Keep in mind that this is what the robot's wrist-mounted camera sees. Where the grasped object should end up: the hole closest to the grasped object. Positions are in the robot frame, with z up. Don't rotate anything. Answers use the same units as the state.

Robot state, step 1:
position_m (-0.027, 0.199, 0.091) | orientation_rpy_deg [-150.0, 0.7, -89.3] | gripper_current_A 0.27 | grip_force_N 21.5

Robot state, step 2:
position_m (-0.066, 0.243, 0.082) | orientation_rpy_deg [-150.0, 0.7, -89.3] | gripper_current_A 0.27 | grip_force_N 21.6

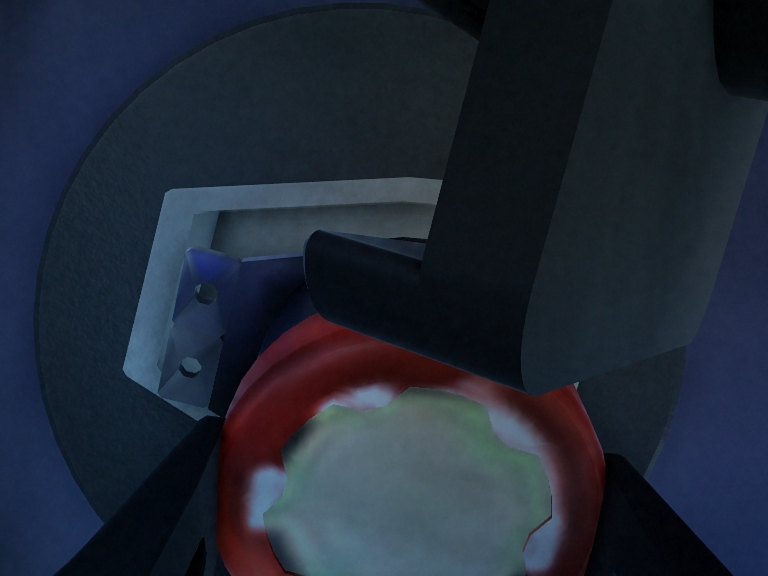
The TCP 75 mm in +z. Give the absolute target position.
(-0.066, 0.243, 0.157)
